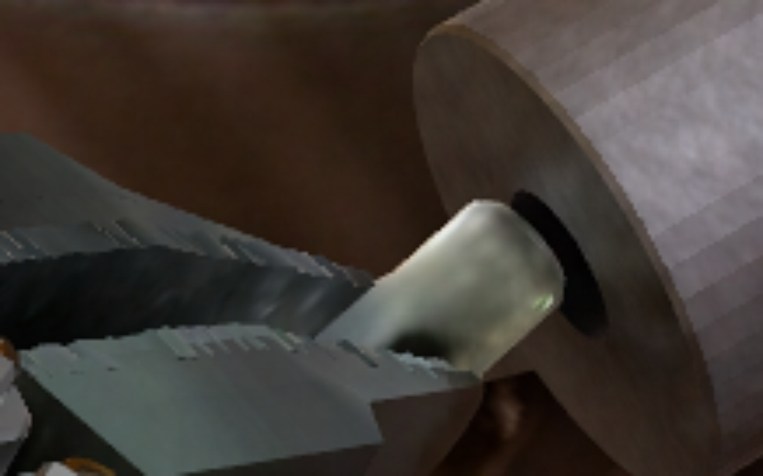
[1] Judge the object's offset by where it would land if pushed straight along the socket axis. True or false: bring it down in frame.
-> True
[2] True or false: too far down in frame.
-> False
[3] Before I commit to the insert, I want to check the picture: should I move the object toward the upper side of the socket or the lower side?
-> Move it toward the lower side in the picture.
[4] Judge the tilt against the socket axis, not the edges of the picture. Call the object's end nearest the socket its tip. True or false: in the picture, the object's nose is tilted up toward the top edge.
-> True
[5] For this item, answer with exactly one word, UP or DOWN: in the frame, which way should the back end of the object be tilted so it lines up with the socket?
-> UP
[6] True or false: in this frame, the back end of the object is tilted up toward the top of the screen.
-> False
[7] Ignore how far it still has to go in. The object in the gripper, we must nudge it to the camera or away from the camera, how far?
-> Away from the camera, 1.8 mm.
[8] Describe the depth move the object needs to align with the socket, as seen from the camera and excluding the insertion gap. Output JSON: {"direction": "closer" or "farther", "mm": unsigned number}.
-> {"direction": "farther", "mm": 1.8}
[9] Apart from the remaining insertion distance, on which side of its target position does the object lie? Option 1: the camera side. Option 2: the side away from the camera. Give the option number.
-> 1
